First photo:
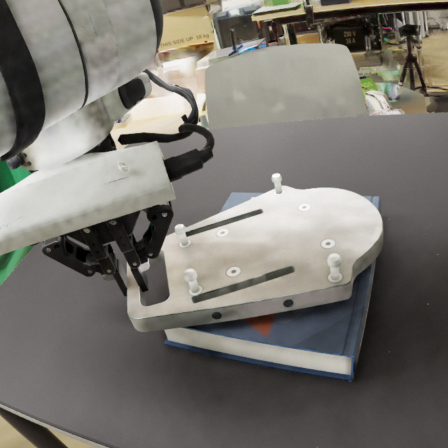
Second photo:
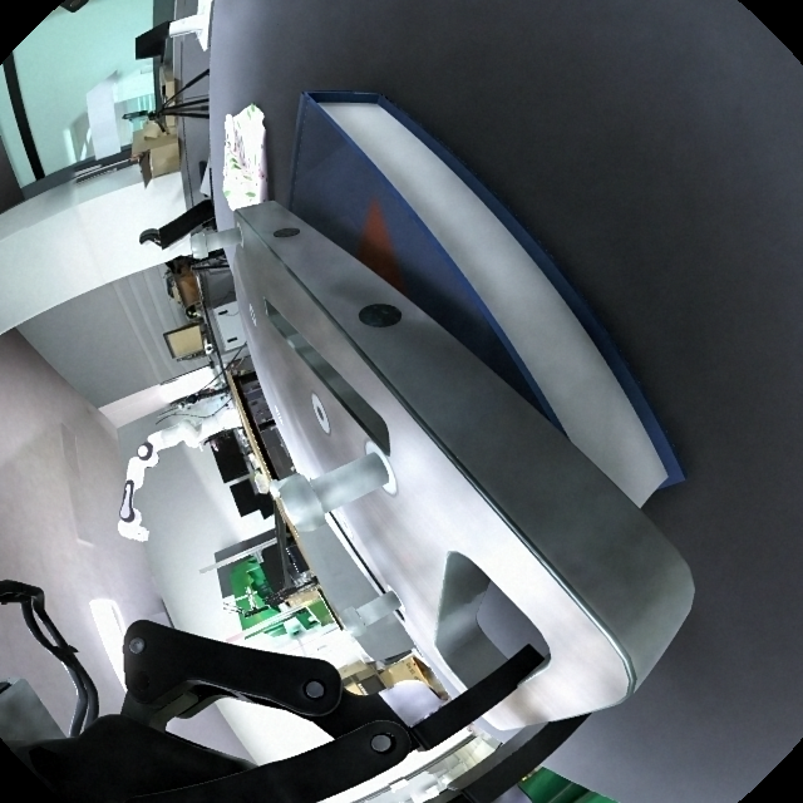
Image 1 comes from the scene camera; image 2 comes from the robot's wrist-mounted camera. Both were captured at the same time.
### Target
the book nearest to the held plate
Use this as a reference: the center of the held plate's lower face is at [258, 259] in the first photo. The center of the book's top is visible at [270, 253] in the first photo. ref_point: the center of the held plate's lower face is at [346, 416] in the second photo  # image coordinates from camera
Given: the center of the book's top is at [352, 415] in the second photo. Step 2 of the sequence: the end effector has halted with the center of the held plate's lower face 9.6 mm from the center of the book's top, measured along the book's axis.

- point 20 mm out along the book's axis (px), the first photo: [267, 239]
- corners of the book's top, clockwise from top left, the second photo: [313, 106], [627, 568], [380, 566], [286, 375]
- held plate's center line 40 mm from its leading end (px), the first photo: [251, 229]
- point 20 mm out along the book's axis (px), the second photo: [317, 429]
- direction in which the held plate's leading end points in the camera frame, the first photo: [0.31, 0.81, 0.49]
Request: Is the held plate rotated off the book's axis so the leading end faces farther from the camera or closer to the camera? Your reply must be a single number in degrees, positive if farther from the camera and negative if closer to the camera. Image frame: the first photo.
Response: -1
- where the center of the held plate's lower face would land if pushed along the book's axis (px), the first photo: [259, 265]
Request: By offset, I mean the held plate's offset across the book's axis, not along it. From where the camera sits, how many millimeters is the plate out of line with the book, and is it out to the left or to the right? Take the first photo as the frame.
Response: 14 mm, to the left
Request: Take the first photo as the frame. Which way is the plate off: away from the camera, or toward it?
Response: toward
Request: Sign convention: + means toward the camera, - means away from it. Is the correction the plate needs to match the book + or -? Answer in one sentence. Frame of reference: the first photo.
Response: The correction is -.
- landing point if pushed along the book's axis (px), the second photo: [364, 409]
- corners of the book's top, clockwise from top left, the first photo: [231, 192], [362, 195], [329, 352], [151, 319]
